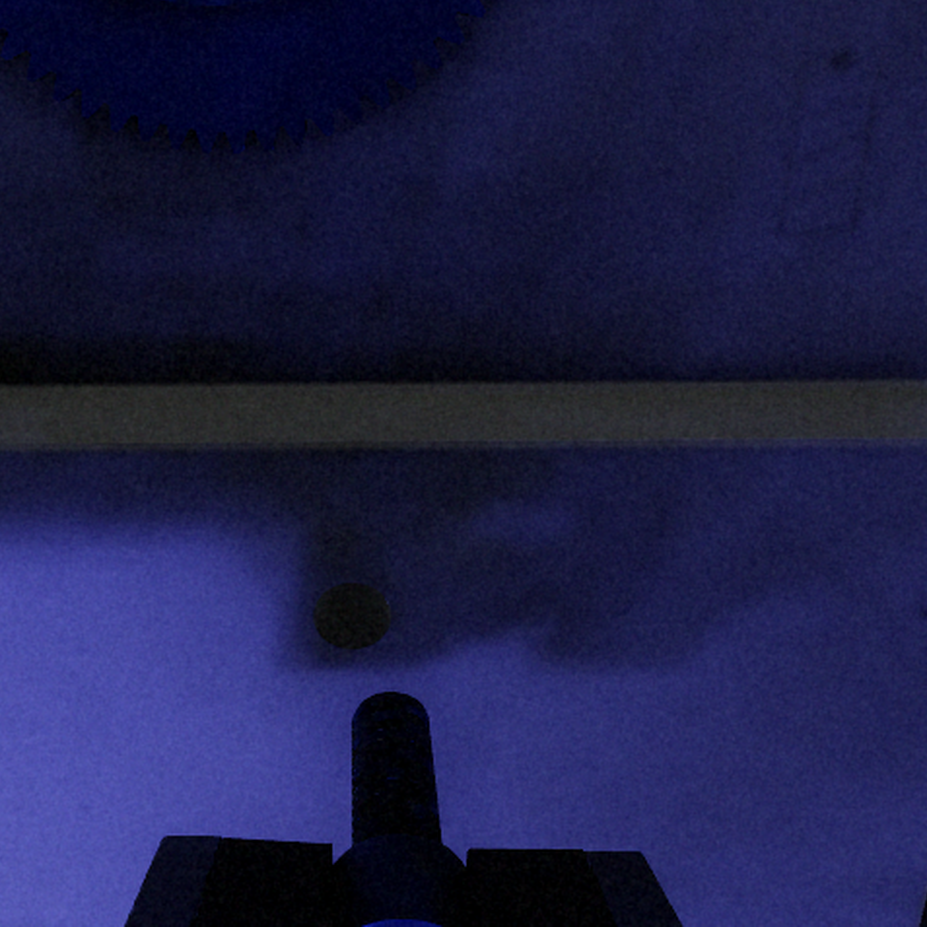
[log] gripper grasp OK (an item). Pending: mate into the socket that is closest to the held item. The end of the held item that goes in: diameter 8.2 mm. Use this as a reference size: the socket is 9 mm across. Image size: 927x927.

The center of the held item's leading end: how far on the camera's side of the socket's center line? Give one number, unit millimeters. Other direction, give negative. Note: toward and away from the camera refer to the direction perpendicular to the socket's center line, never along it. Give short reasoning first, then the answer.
Leading end at (390,719), socket at (352,617)
Gap along the axis ≈ 11.5 mm
Pushed straight in, it lands at (385,648)
Its miss has a component of 32.7 px away from the camera
Scale that way ≈ 7.13 px/mm
Offset = 32.7 / 7.13 = 4.6 mm
Answer: -4.6

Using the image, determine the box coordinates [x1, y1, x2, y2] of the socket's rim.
[314, 584, 390, 649]

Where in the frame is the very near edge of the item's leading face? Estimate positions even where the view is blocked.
(389,687)

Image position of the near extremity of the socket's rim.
(350,584)

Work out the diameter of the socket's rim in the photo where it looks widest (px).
77 px

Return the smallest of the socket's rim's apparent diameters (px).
65 px

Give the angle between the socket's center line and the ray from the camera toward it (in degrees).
37°

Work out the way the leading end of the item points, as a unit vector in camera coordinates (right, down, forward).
[0.04, -0.31, 0.95]

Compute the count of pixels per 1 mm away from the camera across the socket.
7.2

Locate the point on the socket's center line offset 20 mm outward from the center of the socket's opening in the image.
(355,746)

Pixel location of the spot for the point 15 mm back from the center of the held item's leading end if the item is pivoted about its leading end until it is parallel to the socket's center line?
(398,838)
